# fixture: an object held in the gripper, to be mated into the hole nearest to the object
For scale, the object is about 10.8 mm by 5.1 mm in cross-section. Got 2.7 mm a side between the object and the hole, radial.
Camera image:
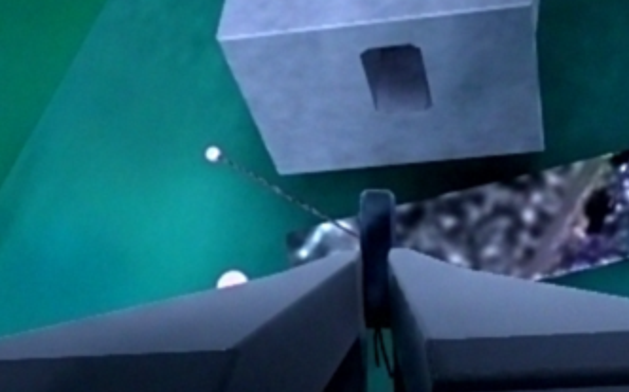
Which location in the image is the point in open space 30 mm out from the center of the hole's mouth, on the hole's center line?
(389, 218)
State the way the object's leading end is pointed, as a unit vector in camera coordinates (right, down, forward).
[-0.05, -0.81, 0.59]
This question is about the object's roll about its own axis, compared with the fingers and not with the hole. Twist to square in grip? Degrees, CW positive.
-5°
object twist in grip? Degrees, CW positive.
+5°
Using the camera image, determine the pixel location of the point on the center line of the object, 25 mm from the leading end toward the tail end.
(379, 343)
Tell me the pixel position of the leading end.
(376, 199)
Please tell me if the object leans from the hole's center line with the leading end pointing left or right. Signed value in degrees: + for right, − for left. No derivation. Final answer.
-4
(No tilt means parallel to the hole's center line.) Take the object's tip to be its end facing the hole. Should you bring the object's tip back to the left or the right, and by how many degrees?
The right, 4°
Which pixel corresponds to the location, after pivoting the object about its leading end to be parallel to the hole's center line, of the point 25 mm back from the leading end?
(366, 342)
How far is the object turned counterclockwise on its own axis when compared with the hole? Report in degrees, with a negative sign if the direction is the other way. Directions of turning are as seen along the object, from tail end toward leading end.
-14
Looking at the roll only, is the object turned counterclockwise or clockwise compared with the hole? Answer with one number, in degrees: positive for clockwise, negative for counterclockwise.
14
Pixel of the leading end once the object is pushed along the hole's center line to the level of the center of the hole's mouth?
(384, 76)
